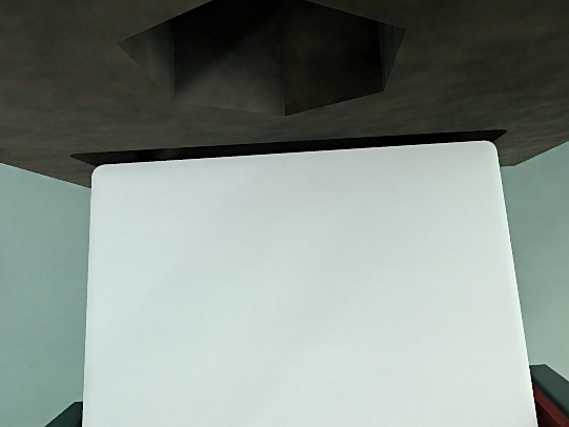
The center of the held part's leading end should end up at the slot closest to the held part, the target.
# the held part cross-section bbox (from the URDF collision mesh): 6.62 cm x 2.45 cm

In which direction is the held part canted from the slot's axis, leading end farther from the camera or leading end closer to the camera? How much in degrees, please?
0°

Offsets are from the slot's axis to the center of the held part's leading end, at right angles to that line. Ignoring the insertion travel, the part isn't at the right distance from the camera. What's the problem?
It's too far from the camera.

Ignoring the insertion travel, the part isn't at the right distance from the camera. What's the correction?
Bring it closer to the camera.

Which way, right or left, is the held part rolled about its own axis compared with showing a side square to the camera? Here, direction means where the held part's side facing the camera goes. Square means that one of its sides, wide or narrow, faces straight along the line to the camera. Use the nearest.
Left

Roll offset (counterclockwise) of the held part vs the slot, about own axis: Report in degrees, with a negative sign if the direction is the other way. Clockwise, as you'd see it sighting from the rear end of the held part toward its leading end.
0

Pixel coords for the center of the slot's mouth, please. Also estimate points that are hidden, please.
[297, 160]

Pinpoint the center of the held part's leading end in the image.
[300, 165]

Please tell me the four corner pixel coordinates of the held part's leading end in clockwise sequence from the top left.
[87, 163], [498, 137], [454, 168], [149, 187]

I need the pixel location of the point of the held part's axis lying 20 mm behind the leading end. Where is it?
[307, 274]

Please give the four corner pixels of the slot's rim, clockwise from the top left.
[63, 154], [511, 128], [458, 164], [138, 183]

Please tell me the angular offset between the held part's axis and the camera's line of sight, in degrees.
78

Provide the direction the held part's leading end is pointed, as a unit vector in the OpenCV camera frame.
[-0.07, -0.98, 0.19]

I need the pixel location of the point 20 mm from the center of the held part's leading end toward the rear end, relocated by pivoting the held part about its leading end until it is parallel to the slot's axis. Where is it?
[306, 274]

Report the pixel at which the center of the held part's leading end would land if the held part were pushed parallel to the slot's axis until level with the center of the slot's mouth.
[300, 163]

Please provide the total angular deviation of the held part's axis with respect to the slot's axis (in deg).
1
